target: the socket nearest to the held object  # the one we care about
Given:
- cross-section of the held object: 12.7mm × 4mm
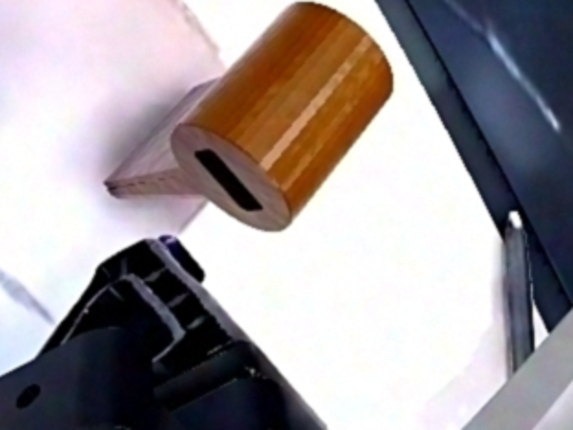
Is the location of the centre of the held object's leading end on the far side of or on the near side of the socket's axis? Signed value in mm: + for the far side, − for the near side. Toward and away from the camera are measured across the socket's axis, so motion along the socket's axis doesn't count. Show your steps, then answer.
Leading end at [186, 253], socket at [228, 180]
Gap along the axis ≈ 18.7 mm
Pushed straight in, it lands at [243, 186]
Its miss has a component of 5.5 px to the near side
Scale that way ≈ 1.88 px/mm
Offset = 5.5 / 1.88 = 2.9 mm
Answer: -2.9
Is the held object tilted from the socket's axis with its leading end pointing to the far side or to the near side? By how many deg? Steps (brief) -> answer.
If it were straight, the held object would be seen about 72° from end-on
It's seen about 73° from end-on
Its tail end leans 73 - 72 = 1° to the far side, so its leading end points to the near side
Answer: 1 deg to the near side
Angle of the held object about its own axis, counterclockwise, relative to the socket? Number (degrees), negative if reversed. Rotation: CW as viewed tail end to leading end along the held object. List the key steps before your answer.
Across its leading end, its midline runs from [168, 231] to [204, 274]
Matched to the socket, that would run from [166, 230] to [206, 274]
So it's rolled about 8° clockwise
Answer: -8
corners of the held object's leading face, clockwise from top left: [163, 230], [174, 232], [210, 275], [199, 272]
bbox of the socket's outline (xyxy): [191, 148, 265, 211]
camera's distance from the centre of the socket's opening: 19.1 cm
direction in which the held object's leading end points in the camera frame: [0.62, -0.62, 0.47]
